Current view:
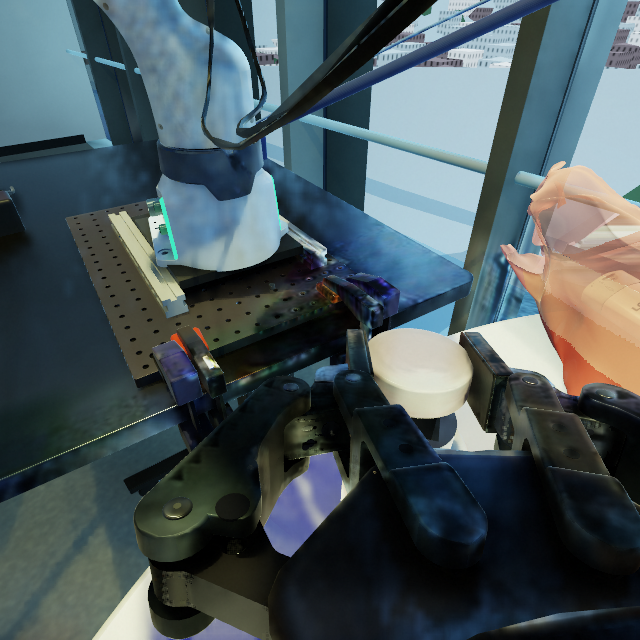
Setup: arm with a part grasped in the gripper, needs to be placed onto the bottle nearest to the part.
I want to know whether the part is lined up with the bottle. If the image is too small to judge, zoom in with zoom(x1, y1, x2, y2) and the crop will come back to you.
zoom(310, 280, 520, 490)
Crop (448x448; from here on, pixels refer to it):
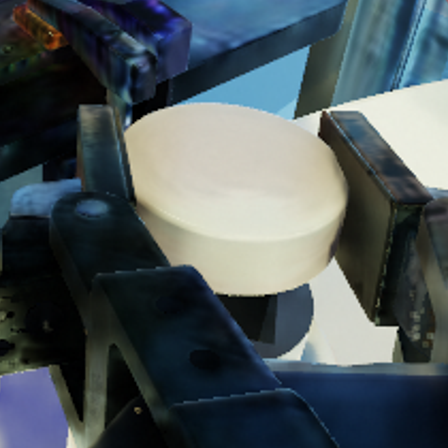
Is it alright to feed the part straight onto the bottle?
Not yet. Swing the part's tail end 6.5° nearer to the camera, pivoting on its lower end. Shift the part 3.0 mm to the right and 3.8 mm further from the camera. Then slide it straight on.
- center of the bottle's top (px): (222, 289)
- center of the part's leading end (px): (220, 217)
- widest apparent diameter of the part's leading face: 232 px
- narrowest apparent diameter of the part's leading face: 139 px
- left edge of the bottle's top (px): (135, 267)
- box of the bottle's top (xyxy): [133, 224, 312, 365]
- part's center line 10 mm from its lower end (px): (228, 172)
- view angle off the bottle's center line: 41.4°
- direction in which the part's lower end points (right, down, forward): [-0.02, 0.86, 0.51]
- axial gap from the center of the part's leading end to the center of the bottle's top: 22.7 mm
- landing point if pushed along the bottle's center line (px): (204, 300)
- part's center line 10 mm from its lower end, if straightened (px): (229, 176)
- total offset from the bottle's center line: 4.8 mm
